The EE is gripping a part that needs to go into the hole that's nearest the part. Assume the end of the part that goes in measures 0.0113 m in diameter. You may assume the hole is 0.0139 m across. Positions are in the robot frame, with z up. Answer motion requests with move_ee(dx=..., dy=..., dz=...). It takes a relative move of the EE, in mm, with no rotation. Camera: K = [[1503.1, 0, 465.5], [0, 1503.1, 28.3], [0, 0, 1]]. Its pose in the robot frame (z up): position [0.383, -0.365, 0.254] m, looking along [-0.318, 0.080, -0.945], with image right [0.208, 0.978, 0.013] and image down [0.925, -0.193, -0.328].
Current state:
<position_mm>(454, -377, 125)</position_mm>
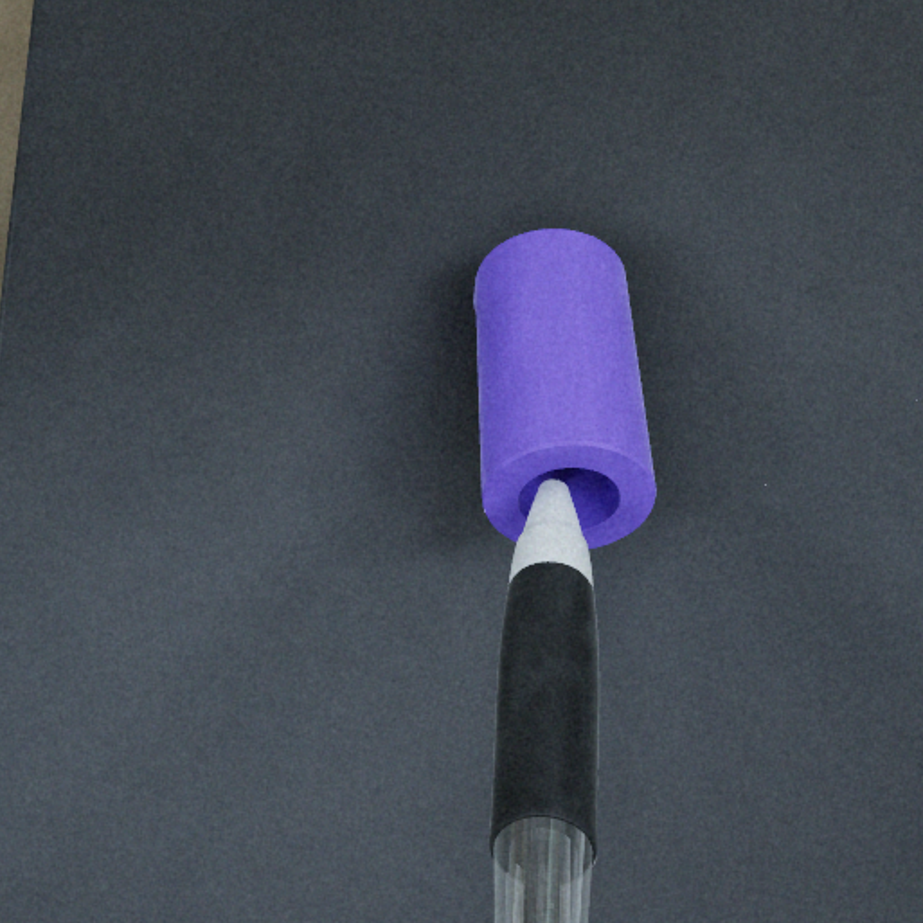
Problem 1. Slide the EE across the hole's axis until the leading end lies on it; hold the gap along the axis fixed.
move_ee(dx=3, dy=2, dz=-3)
